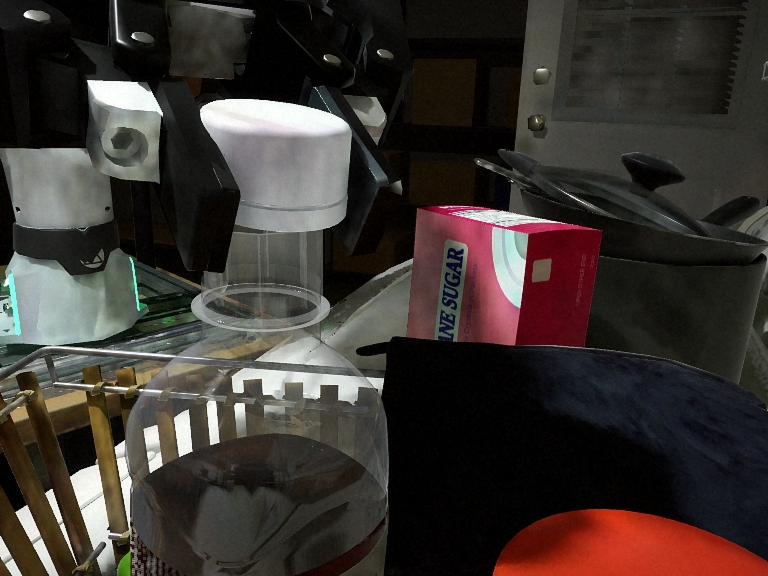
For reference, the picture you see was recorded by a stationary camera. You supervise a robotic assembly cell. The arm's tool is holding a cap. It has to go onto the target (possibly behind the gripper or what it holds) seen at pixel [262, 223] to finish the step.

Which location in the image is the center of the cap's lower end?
x=272, y=205

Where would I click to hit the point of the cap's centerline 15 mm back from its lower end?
x=277, y=136

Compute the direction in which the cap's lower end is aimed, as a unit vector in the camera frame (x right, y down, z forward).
[-0.15, 0.89, 0.44]

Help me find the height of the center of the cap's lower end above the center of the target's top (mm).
4 mm

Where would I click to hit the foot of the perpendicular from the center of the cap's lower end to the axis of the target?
x=261, y=203

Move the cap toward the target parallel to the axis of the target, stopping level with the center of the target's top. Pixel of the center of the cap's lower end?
x=273, y=225

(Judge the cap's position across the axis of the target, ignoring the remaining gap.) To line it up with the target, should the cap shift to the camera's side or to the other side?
the other side

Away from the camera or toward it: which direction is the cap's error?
Toward the camera.

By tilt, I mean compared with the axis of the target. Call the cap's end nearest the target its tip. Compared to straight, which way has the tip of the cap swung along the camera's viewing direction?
Away from the camera
